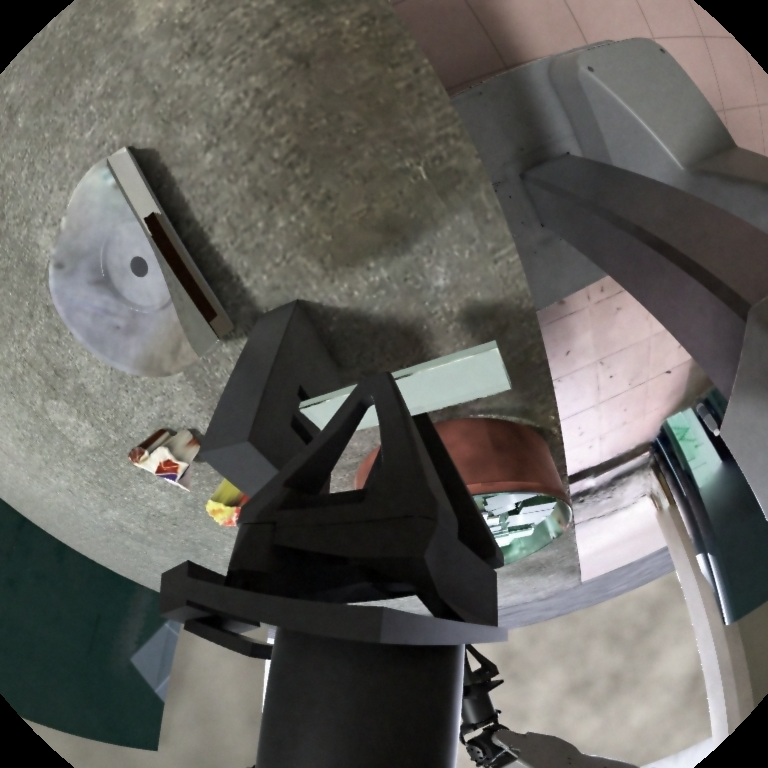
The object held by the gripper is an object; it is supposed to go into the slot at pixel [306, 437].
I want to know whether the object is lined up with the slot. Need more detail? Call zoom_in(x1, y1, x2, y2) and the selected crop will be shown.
zoom_in(230, 300, 470, 540)
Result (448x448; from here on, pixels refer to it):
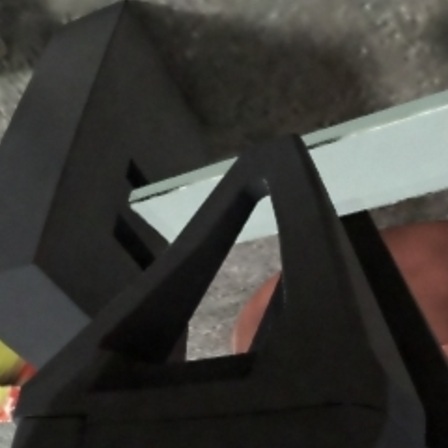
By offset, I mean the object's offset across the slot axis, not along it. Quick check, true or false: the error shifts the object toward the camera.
False
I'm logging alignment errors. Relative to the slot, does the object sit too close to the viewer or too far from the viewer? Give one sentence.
It sits too far from the viewer.
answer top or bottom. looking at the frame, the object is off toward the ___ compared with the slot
top
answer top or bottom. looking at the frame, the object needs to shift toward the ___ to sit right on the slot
bottom
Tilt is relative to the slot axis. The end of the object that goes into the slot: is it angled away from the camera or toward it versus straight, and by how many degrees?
Away from the camera, 12°
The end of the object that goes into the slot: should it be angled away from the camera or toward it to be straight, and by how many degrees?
Toward the camera, 12°
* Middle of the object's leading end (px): [157, 224]
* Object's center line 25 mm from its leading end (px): [233, 203]
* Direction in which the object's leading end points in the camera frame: [-0.87, 0.27, 0.41]
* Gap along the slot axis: 5.7 mm
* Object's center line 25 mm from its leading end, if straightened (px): [241, 202]
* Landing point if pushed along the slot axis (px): [140, 229]
